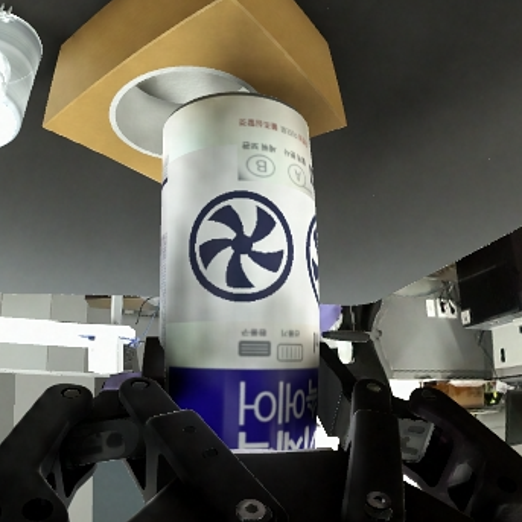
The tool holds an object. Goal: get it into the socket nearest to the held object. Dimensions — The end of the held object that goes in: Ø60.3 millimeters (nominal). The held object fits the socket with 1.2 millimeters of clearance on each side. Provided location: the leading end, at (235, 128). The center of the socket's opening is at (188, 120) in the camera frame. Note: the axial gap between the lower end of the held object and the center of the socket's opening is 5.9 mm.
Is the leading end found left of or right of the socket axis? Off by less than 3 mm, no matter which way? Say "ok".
Right
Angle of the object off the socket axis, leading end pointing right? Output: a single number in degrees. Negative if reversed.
0.0
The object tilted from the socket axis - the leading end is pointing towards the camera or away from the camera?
Towards
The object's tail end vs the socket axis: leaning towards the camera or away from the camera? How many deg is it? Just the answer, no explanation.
7.2 deg away
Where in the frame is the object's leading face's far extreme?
(233, 158)
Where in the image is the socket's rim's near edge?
(183, 70)
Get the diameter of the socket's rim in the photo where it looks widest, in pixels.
147
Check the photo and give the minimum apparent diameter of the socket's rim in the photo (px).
87
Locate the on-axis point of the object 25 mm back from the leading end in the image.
(237, 182)
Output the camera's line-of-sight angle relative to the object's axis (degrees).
60.2
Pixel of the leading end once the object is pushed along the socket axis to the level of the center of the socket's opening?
(235, 118)
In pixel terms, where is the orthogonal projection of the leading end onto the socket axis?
(188, 130)
